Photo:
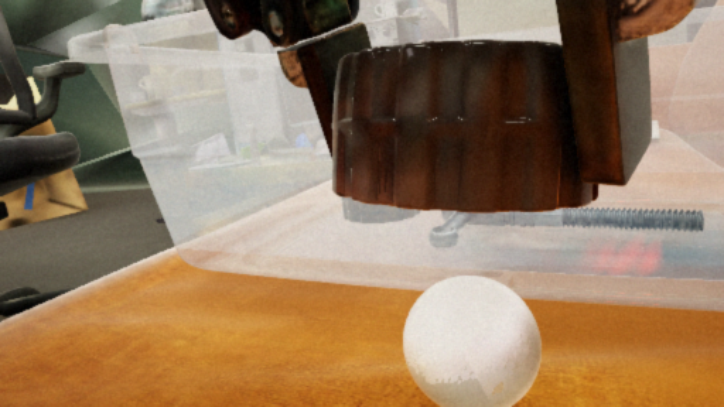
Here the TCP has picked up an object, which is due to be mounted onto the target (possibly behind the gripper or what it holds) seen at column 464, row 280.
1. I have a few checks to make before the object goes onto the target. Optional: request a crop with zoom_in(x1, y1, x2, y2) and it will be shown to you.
zoom_in(280, 27, 660, 407)
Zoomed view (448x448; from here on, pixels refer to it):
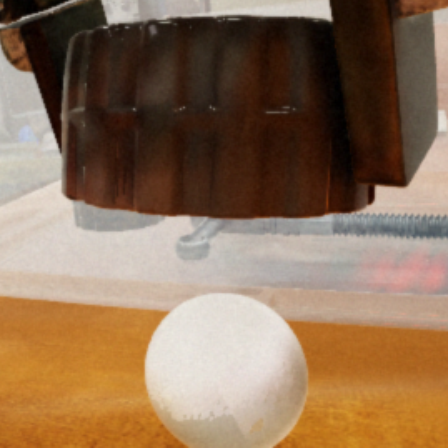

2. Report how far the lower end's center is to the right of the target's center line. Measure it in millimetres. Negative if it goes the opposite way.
0

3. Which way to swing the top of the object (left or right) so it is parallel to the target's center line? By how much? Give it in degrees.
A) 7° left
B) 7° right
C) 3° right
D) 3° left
A

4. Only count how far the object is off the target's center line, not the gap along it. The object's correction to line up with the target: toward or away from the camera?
Away

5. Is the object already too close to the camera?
Yes

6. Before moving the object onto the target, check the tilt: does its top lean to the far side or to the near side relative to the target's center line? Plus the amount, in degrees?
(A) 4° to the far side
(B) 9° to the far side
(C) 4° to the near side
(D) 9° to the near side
A

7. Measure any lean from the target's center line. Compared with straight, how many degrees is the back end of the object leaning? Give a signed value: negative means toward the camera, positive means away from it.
+4°
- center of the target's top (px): (217, 299)
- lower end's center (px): (209, 196)
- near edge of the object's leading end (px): (214, 221)
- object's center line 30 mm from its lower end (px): (215, 45)
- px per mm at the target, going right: 4.5
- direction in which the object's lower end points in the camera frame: [-0.01, 0.99, 0.15]
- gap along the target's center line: 25 mm
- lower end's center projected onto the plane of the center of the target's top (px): (220, 311)
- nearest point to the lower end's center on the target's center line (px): (207, 190)
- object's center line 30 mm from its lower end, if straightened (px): (195, 46)
